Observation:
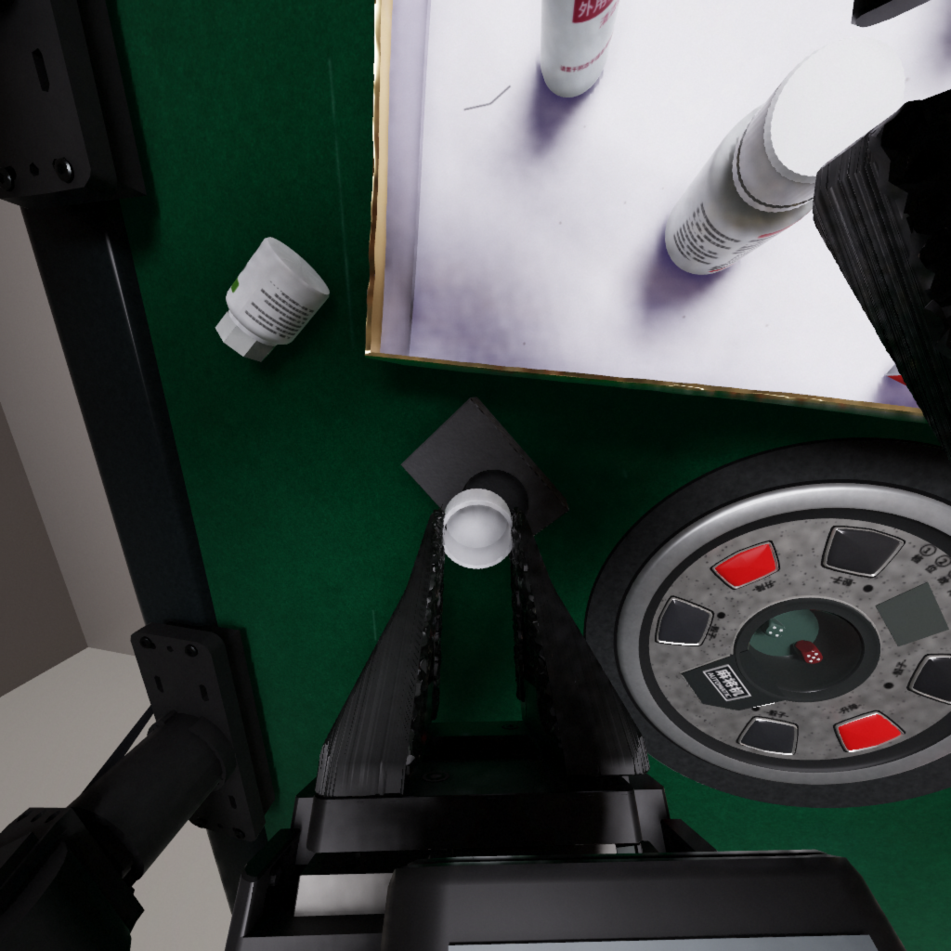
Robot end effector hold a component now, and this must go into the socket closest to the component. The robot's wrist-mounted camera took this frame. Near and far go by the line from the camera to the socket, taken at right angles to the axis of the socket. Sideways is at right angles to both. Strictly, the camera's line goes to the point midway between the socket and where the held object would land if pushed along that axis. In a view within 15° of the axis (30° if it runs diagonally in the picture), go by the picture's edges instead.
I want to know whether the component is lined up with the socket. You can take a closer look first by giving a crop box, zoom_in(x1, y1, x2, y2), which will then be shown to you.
zoom_in(420, 440, 560, 580)
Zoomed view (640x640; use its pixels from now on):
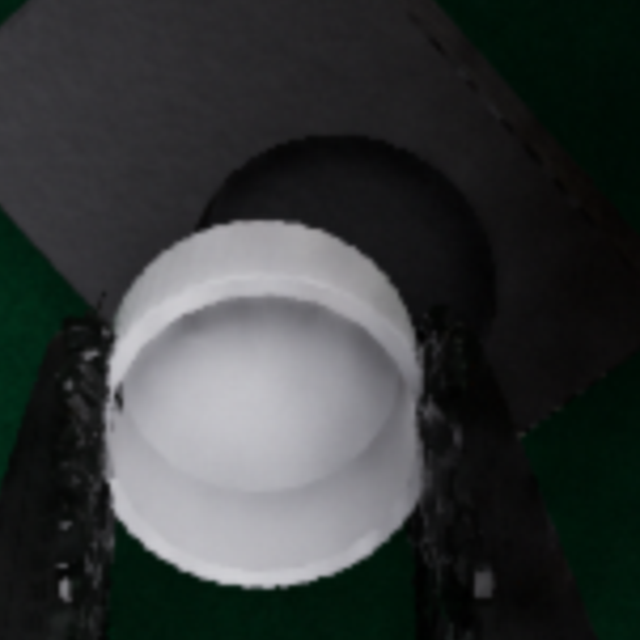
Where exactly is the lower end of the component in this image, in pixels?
(261, 360)
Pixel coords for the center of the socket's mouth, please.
(339, 285)
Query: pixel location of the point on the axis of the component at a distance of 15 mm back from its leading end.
(262, 434)
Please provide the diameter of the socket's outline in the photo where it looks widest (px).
311 px
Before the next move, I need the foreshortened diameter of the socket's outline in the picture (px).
289 px
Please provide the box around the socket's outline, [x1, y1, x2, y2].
[188, 134, 496, 428]
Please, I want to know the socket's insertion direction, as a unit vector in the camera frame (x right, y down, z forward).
[0.18, -0.25, 0.95]
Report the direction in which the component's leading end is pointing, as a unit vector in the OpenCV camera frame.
[0.00, -0.30, 0.95]
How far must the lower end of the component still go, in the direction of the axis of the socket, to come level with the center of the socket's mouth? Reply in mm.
29.2 mm
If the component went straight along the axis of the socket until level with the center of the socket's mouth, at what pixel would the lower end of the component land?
(306, 266)
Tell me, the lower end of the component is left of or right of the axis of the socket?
Left
